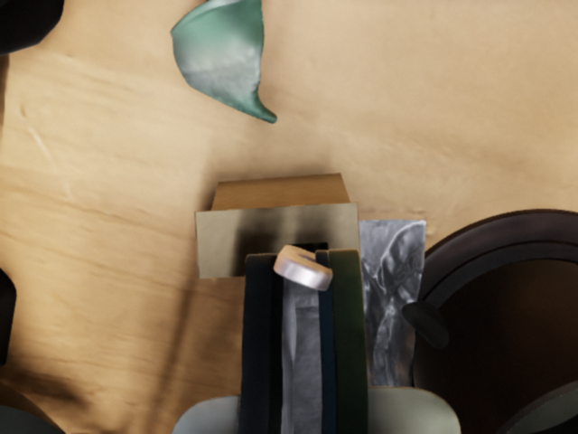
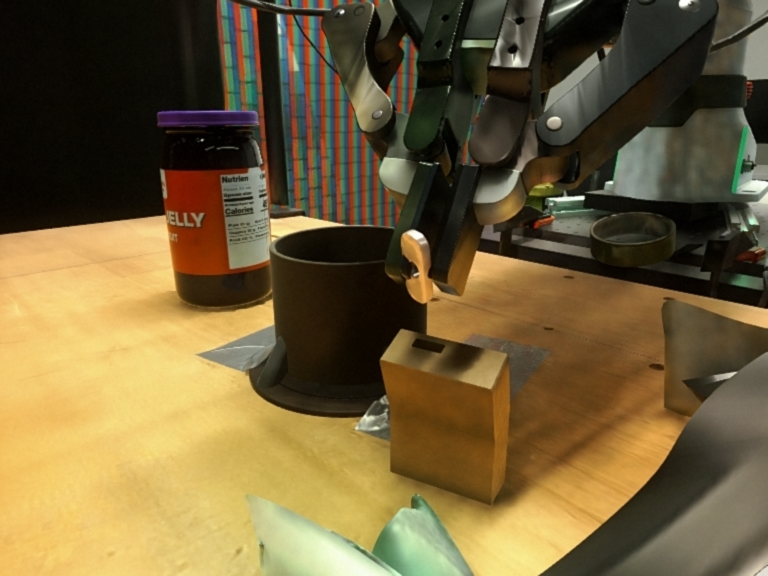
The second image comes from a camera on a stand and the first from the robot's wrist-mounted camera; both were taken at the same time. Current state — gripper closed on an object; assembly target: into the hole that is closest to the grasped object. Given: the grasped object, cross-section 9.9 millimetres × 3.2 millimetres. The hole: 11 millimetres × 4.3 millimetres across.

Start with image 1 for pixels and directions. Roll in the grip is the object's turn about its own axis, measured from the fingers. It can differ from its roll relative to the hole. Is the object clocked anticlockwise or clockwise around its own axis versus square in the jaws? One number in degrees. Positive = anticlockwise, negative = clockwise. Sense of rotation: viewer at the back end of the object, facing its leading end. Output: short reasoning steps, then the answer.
Across its leading end, its midline runs from [288, 251] to [324, 265]
Square in the fingers, that would run from [287, 259] to [325, 257]
So it's rolled about 25° clockwise
Final answer: -25
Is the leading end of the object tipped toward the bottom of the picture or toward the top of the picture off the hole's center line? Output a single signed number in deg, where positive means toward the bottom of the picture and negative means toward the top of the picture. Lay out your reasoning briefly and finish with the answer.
Leading end at [306, 258]
20 mm back along its center line: [303, 271]
If it were straight, that would be at [305, 269]
The difference has a component of 2.4 px toward the bottom of the picture
At about 5.92 px/mm, that's 2.4 / 5.92 = 0.4 mm
Its back end leans asin(0.4 / 20) = 1° that way, so its leading end points toward the top of the picture
Final answer: -1
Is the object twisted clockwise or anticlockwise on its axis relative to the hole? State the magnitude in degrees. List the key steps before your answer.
Across its leading end, its midline runs from [288, 251] to [324, 265]
Matched to the hole, that would run from [287, 259] to [325, 257]
So it's rolled about 25° clockwise
Final answer: 25 degrees clockwise
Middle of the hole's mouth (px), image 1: [306, 252]
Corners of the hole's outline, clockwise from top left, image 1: [282, 244], [328, 242], [329, 260], [283, 263]
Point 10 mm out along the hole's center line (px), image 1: [305, 256]
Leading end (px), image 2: [420, 299]
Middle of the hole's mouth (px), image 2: [428, 345]
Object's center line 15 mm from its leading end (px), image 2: [416, 259]
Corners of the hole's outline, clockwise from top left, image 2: [416, 338], [445, 345], [440, 353], [410, 346]
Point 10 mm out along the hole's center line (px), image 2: [425, 323]
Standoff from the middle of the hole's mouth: 20.2 mm
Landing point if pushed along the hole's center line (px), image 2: [427, 346]
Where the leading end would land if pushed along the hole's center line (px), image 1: [306, 251]
